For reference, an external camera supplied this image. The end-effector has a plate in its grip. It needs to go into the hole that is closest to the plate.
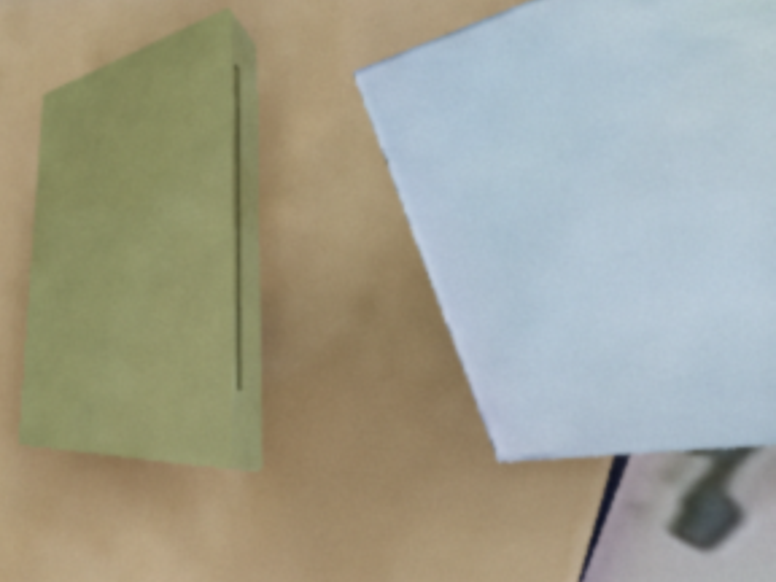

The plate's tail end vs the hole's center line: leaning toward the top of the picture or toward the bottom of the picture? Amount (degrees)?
up, 7°

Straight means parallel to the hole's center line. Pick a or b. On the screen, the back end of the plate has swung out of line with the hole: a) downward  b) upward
b

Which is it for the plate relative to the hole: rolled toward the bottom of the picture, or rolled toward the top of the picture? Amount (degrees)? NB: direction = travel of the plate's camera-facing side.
down, 1°

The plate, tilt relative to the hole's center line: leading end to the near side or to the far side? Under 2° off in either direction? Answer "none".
near side

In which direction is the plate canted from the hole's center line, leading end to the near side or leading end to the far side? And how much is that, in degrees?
near side, 14°

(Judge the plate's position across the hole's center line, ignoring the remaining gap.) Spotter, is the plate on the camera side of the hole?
Yes

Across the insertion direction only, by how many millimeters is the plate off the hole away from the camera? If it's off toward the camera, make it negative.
-5 mm

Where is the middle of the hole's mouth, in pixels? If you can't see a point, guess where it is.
(238, 218)

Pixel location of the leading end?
(416, 244)

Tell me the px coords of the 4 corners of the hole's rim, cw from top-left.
(235, 63), (239, 68), (241, 391), (236, 389)

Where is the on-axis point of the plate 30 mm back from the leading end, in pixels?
(669, 182)

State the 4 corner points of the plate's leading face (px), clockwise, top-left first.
(353, 72), (498, 461), (497, 461), (353, 75)

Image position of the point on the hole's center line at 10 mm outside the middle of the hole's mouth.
(287, 208)

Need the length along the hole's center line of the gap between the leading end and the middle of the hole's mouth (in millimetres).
31 mm

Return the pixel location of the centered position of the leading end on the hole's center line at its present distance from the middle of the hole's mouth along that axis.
(413, 183)

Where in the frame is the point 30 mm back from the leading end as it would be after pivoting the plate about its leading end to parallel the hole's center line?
(691, 206)
